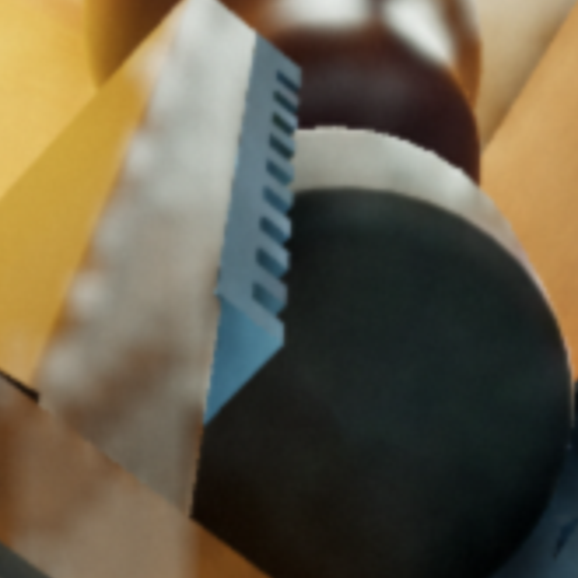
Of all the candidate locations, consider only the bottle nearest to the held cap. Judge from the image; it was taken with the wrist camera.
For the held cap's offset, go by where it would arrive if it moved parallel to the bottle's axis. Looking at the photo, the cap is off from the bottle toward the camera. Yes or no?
No
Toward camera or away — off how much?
0.7 mm away from the camera.
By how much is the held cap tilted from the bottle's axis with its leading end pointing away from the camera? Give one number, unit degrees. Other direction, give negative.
0.1
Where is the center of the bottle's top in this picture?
(349, 184)
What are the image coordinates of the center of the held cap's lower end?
(323, 333)
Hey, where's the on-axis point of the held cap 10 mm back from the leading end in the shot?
(332, 393)
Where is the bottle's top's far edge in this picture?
(389, 290)
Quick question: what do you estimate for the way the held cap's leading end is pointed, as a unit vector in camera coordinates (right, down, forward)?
[-0.13, -0.20, 0.97]
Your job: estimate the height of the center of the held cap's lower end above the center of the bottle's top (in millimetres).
27.0
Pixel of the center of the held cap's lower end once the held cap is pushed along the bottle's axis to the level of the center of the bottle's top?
(287, 216)
